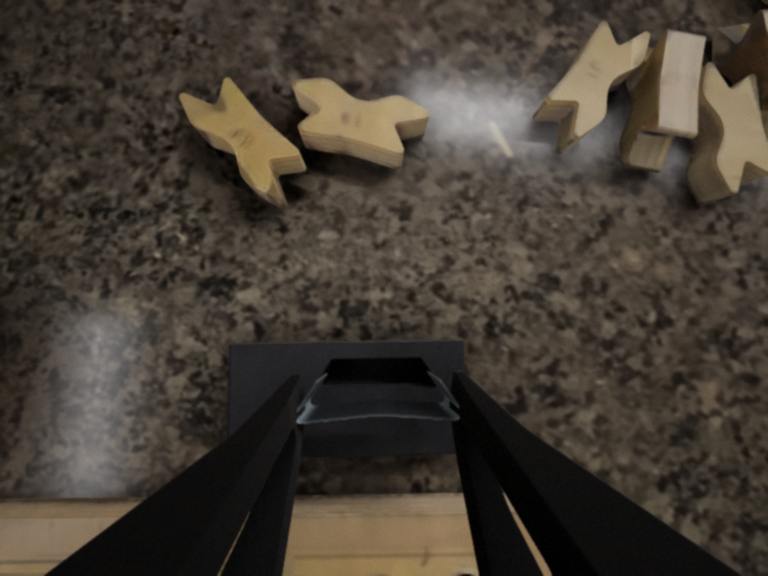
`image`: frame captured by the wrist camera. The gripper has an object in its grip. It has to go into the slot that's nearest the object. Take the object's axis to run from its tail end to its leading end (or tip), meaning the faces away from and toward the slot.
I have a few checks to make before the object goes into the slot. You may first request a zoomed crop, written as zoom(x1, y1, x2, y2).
zoom(250, 280, 450, 480)
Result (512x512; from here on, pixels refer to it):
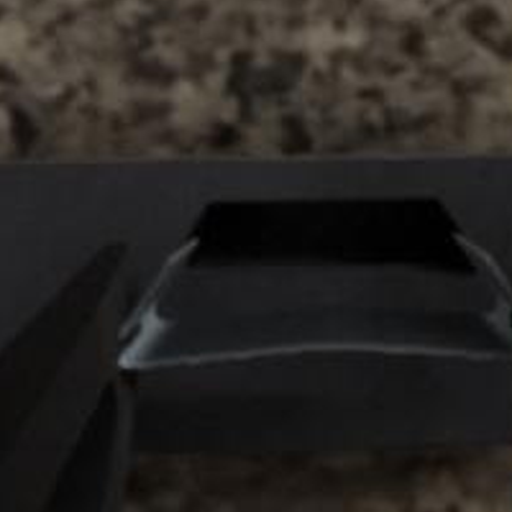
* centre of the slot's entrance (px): (323, 240)
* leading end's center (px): (326, 279)
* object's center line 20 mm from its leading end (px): (328, 305)
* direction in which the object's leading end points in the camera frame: [-0.03, 0.12, 0.99]
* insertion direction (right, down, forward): [-0.03, 0.10, 0.99]

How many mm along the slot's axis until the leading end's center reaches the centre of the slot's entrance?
Hard to tell when looking along the axis: about 9 to 25 mm. A side view would settle it.
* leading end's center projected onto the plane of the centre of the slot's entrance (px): (325, 256)
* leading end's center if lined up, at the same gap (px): (325, 259)

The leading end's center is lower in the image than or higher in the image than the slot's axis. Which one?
lower

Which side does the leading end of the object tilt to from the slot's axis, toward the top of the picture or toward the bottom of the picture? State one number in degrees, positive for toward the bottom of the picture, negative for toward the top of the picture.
1
